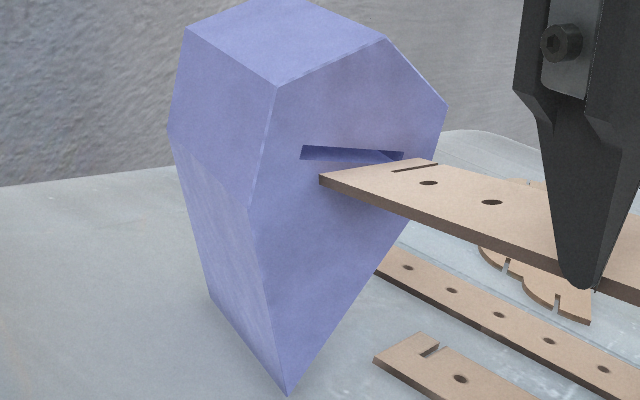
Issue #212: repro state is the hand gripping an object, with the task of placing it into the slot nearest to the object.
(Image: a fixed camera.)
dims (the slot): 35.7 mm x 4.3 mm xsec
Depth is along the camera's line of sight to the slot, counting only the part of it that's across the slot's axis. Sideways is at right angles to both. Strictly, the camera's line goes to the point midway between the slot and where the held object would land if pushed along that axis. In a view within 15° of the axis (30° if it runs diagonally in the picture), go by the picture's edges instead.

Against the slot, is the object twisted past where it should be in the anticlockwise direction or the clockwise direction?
anticlockwise

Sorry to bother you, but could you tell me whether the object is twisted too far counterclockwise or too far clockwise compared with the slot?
Counterclockwise

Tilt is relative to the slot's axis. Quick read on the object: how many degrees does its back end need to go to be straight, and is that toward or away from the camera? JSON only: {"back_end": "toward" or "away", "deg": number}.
{"back_end": "away", "deg": 9}

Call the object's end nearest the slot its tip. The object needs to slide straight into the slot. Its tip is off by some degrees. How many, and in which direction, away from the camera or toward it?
9 degrees, away from the camera.

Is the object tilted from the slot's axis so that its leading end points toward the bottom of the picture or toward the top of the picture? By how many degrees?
Down, 10°

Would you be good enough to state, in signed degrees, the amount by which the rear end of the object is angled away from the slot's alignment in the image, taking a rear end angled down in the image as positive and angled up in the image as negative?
-10°

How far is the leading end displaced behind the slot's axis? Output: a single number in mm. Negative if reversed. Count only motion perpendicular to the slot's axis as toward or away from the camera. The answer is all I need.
7.6

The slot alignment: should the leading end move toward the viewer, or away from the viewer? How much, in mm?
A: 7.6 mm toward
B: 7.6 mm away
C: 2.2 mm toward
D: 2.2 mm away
A
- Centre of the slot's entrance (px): [353, 155]
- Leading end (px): [370, 170]
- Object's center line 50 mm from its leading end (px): [485, 206]
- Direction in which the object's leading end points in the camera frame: [-0.48, -0.20, 0.85]
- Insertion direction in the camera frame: [-0.50, -0.41, 0.76]

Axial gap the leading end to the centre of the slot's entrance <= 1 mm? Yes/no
Yes
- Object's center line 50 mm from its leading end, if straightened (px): [484, 249]
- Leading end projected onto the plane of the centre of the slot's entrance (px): [368, 169]
